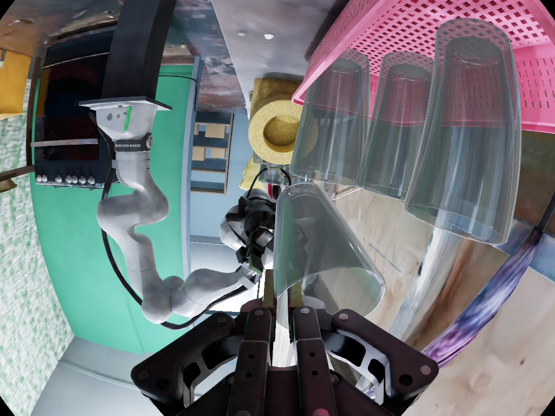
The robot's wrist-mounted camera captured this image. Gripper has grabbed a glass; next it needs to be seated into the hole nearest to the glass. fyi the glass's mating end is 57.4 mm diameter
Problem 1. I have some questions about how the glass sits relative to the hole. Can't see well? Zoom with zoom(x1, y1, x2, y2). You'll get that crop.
zoom(110, 70, 450, 410)
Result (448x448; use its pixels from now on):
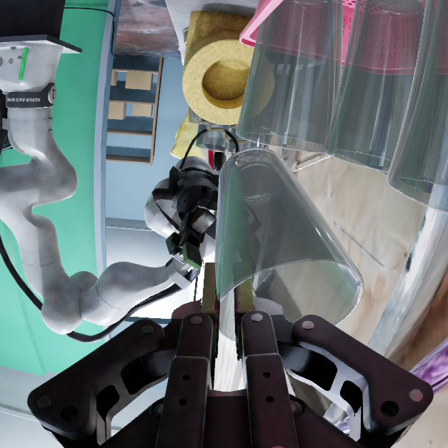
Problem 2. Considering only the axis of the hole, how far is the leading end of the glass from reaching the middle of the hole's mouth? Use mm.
Unclear from this far: probably 105 to 139 mm. A closer look would settle it.
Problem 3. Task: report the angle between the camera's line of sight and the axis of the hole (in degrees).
22
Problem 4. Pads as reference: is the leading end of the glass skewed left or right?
left
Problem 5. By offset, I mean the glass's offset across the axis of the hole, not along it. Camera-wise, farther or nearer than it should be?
Farther
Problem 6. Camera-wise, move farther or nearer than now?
Nearer
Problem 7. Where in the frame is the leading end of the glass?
x=253, y=177
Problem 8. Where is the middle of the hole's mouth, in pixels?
x=229, y=84
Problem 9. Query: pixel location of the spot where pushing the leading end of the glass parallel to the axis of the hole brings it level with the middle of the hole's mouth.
x=233, y=109
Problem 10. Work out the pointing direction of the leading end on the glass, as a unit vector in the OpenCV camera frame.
[-0.06, -0.53, 0.84]
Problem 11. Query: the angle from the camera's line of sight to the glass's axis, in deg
33
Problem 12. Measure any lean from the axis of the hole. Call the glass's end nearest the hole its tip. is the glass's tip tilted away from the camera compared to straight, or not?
yes
